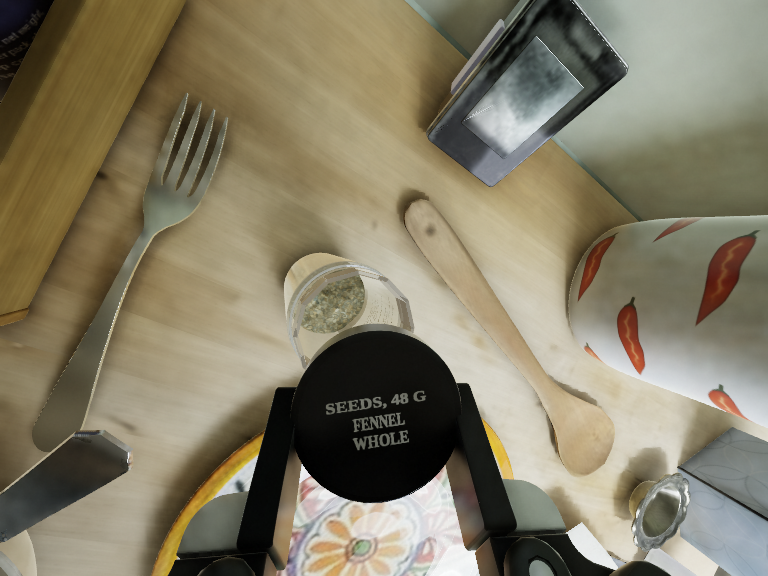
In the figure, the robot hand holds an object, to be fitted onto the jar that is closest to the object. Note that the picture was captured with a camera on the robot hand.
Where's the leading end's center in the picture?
[375, 399]

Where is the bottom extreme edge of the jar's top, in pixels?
[358, 389]

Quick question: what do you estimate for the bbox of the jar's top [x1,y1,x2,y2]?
[294, 272, 413, 390]

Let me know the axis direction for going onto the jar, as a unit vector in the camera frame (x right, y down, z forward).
[-0.32, -0.15, 0.94]

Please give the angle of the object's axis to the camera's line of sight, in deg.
21 degrees

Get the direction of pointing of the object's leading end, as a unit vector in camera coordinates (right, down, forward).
[-0.09, -0.01, 1.00]

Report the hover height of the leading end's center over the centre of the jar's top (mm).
11.2 mm

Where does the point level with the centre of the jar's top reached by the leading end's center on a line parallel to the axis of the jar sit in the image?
[365, 383]

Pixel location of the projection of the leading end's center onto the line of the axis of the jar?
[366, 343]

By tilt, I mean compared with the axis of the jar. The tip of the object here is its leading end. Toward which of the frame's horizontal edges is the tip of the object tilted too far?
Toward the bottom edge

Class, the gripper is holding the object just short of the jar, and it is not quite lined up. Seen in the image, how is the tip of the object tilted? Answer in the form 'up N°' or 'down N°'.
down 8°

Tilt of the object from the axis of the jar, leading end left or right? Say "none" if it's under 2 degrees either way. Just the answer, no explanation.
Right

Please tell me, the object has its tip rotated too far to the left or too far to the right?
Too far to the right.

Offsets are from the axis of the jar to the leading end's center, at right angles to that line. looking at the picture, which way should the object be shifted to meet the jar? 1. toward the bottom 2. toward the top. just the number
2
